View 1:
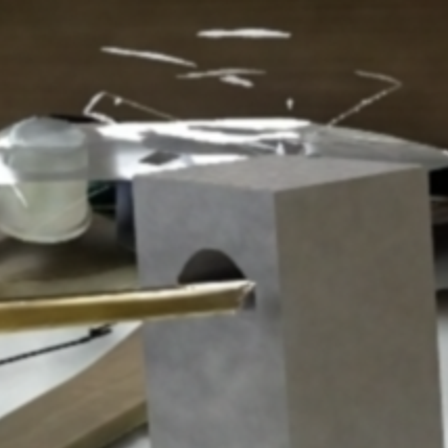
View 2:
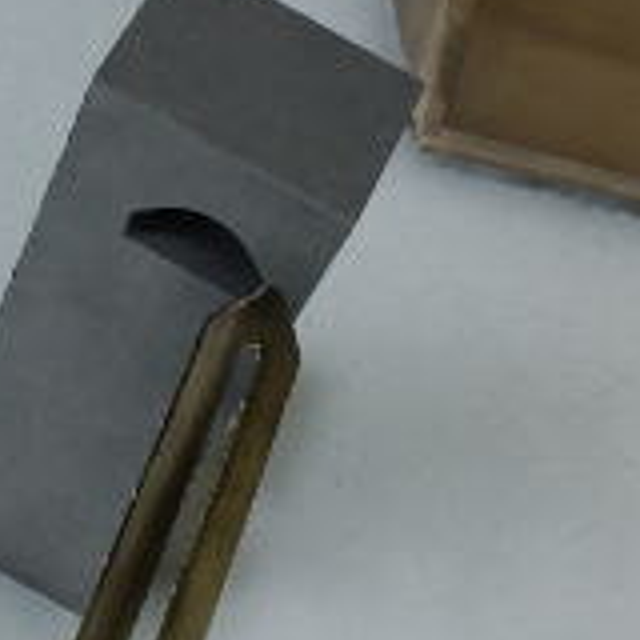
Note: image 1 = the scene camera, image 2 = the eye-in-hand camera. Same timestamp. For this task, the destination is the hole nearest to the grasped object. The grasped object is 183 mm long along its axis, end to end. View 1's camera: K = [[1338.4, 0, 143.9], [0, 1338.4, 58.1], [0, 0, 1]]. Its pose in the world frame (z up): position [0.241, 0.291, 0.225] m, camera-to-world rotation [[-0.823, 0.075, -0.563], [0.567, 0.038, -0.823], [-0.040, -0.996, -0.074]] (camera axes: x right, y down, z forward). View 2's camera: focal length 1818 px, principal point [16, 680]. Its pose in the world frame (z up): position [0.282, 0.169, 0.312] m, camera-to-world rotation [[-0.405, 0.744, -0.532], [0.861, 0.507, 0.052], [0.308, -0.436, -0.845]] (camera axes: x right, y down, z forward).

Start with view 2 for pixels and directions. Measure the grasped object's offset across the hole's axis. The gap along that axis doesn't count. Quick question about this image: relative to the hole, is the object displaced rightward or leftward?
It's displaced rightward.
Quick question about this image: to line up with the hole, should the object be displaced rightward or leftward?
It should be displaced leftward.
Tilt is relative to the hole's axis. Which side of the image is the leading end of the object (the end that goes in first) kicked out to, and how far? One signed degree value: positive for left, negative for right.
4°
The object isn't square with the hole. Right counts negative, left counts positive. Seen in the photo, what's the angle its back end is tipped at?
-4°
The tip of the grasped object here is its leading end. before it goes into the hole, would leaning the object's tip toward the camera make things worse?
no
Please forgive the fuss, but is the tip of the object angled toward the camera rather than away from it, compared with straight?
No
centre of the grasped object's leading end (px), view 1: [252, 284]
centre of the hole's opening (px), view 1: [214, 281]
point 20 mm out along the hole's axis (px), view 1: [61, 313]
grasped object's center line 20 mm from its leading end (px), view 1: [101, 305]
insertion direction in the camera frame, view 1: [0.82, -0.07, 0.56]
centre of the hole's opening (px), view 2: [199, 245]
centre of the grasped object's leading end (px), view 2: [275, 288]
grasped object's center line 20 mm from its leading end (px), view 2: [220, 426]
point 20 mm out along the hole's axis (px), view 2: [121, 382]
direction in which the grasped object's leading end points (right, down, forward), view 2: [0.33, -0.74, 0.59]
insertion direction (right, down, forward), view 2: [0.41, -0.74, 0.53]
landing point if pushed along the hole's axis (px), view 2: [279, 281]
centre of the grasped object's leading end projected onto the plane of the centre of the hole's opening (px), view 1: [260, 282]
